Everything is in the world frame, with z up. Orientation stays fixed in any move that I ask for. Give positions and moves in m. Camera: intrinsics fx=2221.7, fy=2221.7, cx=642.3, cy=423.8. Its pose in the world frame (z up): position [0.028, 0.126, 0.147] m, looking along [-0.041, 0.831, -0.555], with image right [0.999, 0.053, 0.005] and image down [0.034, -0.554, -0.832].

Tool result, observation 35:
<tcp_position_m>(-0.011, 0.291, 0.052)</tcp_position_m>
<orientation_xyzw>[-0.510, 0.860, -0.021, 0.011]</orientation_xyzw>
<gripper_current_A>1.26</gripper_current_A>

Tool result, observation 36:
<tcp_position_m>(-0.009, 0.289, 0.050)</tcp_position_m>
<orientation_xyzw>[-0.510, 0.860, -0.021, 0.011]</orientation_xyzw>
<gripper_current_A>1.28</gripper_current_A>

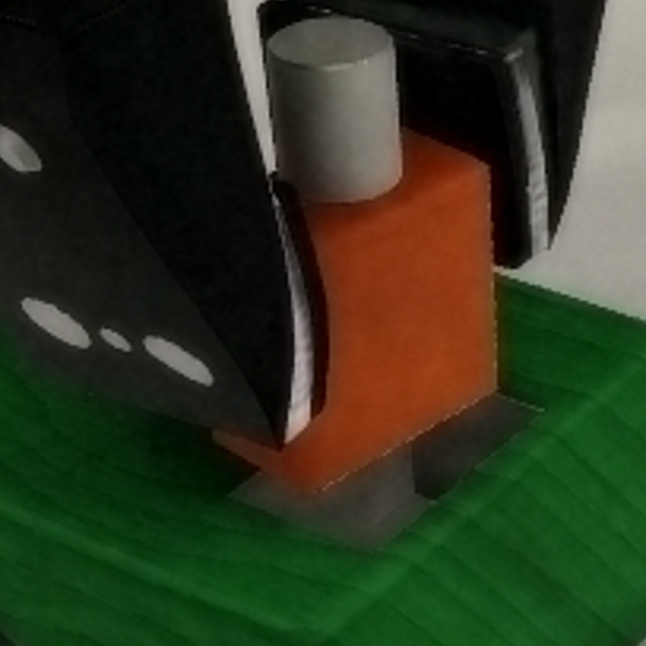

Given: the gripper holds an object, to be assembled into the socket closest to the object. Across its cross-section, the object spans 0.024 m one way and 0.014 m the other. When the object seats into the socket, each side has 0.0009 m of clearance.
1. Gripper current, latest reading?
1.28 A
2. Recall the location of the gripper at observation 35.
(-0.011, 0.291, 0.052)
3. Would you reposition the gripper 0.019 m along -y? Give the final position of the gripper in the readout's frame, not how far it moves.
(-0.009, 0.270, 0.050)
